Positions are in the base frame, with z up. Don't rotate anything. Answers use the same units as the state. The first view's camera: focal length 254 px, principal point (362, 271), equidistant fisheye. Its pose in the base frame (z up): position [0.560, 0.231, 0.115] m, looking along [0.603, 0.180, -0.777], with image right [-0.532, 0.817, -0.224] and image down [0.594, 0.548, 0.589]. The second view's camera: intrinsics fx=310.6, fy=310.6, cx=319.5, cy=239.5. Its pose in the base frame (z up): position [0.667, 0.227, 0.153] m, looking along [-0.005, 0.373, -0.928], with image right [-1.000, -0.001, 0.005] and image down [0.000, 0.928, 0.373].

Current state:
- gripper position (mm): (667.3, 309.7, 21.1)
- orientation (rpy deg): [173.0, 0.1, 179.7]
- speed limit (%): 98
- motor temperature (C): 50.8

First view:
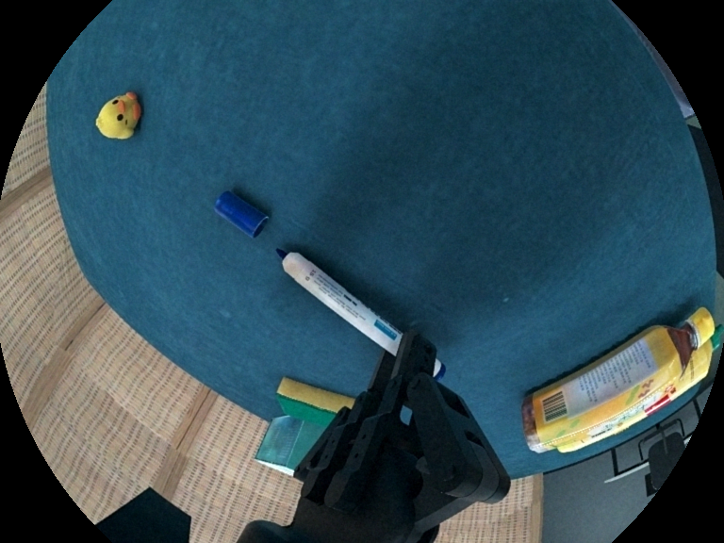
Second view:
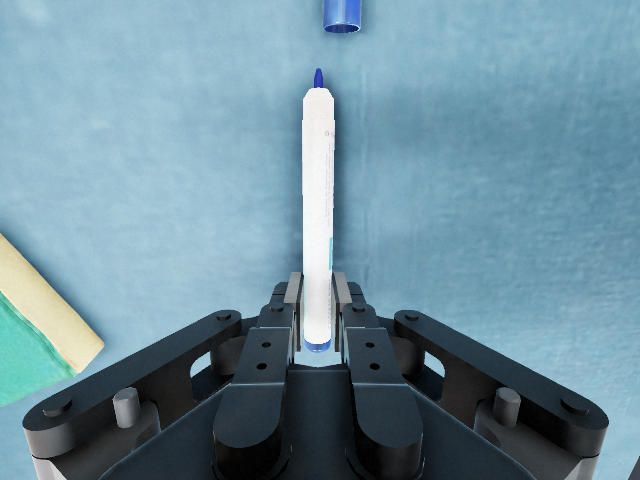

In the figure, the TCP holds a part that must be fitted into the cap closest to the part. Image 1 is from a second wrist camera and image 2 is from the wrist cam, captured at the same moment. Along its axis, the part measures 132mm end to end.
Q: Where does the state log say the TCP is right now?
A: (667.3, 309.7, 21.1)

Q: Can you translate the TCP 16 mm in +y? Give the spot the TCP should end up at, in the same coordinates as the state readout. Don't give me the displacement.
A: (667.3, 325.7, 21.1)
